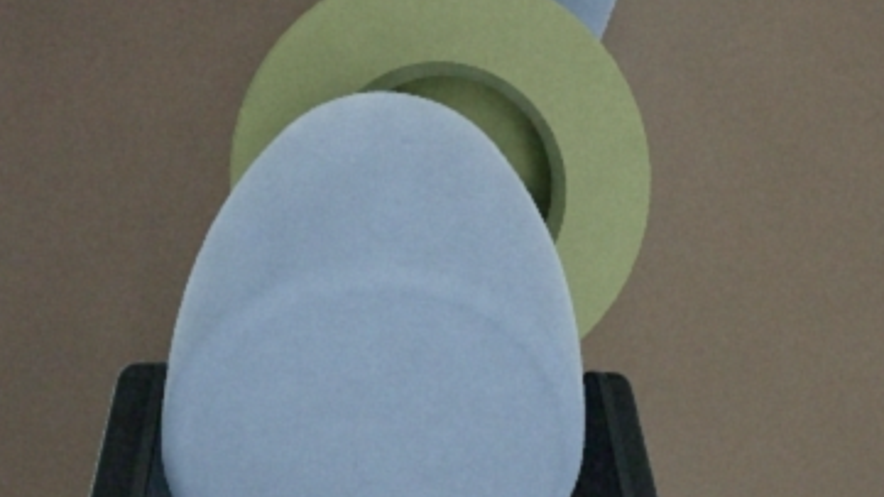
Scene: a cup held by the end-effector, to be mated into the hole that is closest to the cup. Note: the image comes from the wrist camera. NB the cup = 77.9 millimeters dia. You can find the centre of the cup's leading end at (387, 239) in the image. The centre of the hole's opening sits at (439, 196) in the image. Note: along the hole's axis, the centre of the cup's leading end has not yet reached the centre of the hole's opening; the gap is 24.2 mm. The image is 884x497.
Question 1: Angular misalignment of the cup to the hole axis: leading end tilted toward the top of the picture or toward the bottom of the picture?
Up

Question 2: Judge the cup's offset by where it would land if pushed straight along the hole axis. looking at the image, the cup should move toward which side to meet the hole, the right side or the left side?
the right side

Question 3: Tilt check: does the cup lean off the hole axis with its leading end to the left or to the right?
Left

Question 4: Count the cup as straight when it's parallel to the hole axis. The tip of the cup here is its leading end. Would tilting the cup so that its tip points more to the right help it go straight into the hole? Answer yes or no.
yes

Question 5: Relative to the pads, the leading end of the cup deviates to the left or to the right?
Right

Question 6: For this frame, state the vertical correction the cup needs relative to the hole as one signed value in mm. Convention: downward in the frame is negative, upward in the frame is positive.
+10 mm

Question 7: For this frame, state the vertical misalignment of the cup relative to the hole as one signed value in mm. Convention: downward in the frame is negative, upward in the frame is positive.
-10 mm

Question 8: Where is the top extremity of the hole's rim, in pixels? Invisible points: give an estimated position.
(438, 61)

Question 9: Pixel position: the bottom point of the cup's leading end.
(392, 364)

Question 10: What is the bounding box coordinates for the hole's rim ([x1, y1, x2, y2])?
[313, 61, 566, 318]

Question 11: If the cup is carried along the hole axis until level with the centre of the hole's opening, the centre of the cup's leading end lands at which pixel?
(397, 229)

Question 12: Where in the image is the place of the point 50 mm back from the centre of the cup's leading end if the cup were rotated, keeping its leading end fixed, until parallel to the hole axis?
(357, 273)
